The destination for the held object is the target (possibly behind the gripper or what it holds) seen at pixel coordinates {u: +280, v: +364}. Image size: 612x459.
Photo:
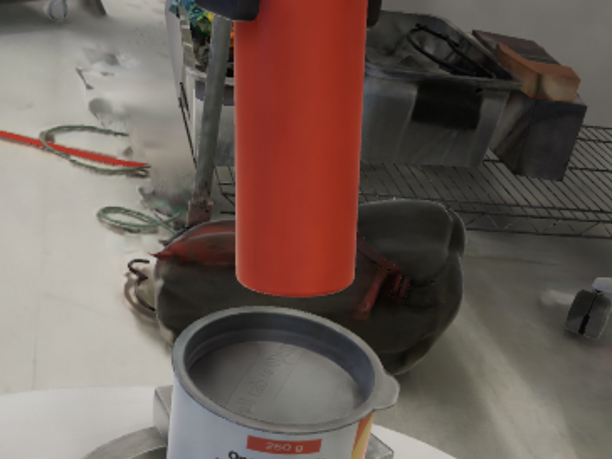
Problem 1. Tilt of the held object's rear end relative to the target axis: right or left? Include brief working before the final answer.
Bottom at (295, 279)
50 mm back along its center line: (298, 104)
If it were straight, that would be at (325, 115)
The difference has a component of 28.8 px left
At about 3.76 px/mm, that's 28.8 / 3.76 = 7.7 mm
Its rear end leans asin(7.7 / 50) = 9° that way, so its bottom points right
=> left

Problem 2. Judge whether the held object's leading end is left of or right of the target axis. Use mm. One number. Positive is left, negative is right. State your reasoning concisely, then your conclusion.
Bottom at (295, 279), target at (280, 364)
Gap along the axis ≈ 30.3 mm
Pushed straight in, it lands at (279, 364)
Its miss has a component of 0.6 px left
Scale that way ≈ 3.26 px/mm
Offset = 0.6 / 3.26 = 0.2 mm
=> 0.2

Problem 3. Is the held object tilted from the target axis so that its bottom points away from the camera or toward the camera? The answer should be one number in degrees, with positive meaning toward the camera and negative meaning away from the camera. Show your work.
If it were straight, the held object would be seen about 61° from end-on
It's seen about 72° from end-on
Its rear end leans 72 - 61 = 11° away from the camera, so its bottom points toward the camera
=> 11

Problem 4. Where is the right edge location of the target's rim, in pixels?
(374, 380)

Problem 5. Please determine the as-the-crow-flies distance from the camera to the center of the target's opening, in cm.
28.1 cm
